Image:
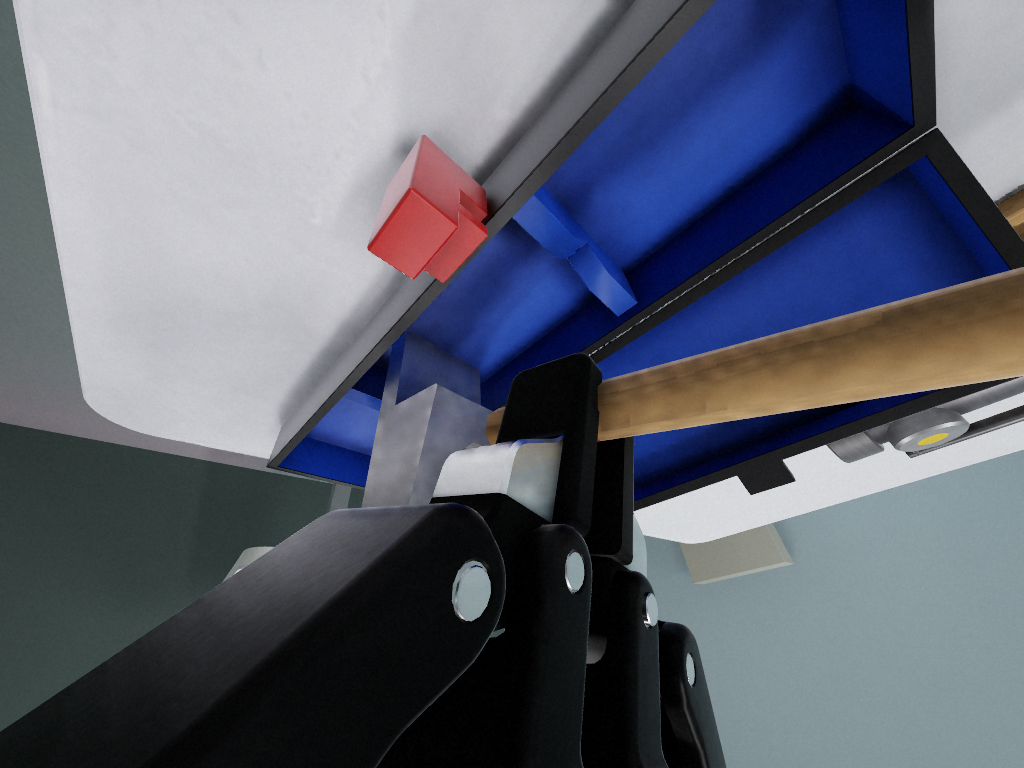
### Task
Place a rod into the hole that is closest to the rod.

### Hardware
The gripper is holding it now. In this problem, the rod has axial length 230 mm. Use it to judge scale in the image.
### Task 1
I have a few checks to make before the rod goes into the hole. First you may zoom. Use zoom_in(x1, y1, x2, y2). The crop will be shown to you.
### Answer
zoom_in(360, 330, 550, 520)
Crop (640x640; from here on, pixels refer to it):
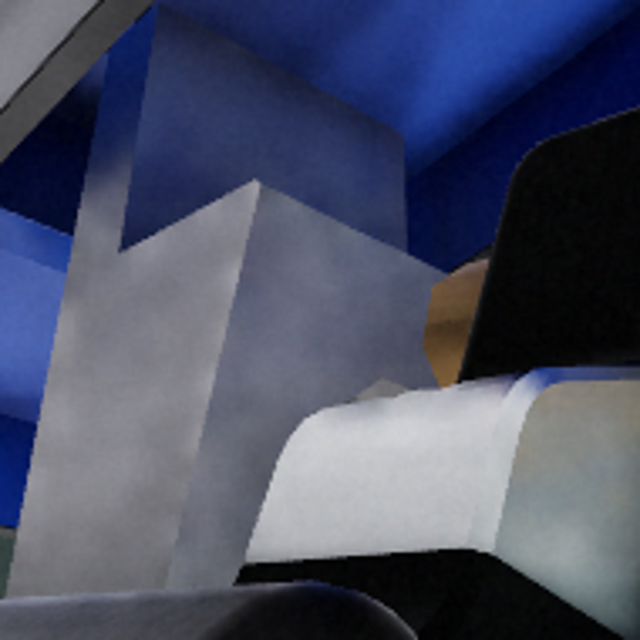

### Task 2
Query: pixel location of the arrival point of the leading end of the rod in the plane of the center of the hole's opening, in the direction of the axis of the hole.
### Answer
[375, 374]

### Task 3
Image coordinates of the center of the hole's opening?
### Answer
[395, 459]

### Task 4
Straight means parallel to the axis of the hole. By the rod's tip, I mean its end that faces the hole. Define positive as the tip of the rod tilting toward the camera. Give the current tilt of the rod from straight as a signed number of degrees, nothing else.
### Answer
4.3

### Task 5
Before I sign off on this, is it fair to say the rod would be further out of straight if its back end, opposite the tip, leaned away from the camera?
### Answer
Yes

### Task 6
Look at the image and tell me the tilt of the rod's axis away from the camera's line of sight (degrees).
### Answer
48.3

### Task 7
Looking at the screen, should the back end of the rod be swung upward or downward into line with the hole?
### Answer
upward

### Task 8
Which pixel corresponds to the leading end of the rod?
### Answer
[471, 344]

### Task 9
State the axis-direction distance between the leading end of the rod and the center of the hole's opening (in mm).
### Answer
13
